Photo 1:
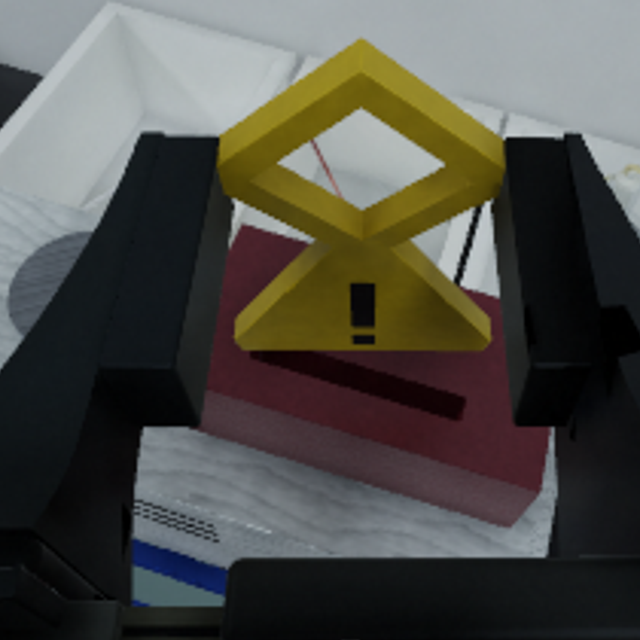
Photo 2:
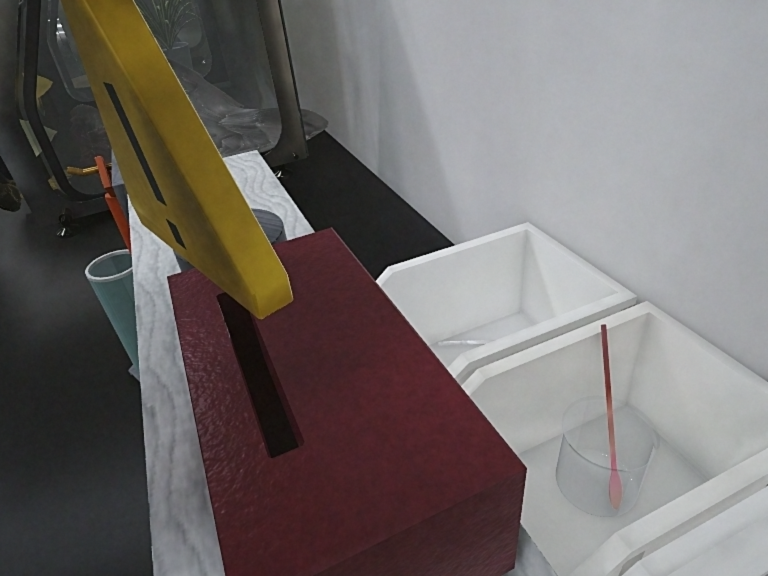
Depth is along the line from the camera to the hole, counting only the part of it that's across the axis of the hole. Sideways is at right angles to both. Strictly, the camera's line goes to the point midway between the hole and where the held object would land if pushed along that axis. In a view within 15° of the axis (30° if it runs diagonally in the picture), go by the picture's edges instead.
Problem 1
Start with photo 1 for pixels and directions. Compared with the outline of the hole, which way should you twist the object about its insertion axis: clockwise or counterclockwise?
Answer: Twist it clockwise.
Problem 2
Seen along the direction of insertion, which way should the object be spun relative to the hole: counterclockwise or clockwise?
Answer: It should be spun clockwise.
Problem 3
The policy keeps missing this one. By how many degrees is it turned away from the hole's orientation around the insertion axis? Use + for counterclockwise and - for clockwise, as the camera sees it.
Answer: 16.4°
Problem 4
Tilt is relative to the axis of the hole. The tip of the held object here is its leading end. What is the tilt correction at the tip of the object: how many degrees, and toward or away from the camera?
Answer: 2.9° toward the camera
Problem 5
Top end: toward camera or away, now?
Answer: toward
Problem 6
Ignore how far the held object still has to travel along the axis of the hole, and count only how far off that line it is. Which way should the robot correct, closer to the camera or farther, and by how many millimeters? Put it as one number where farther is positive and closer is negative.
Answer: +2.8 mm
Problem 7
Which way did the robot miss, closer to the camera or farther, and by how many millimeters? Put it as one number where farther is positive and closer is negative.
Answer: -2.8 mm
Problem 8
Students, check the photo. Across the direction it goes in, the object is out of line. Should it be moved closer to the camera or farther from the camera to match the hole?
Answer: Farther
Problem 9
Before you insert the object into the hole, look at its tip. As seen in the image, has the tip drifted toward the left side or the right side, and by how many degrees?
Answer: The right side, 3.3 degrees
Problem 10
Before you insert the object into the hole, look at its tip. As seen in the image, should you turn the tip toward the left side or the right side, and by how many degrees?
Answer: The left side, 3.3 degrees
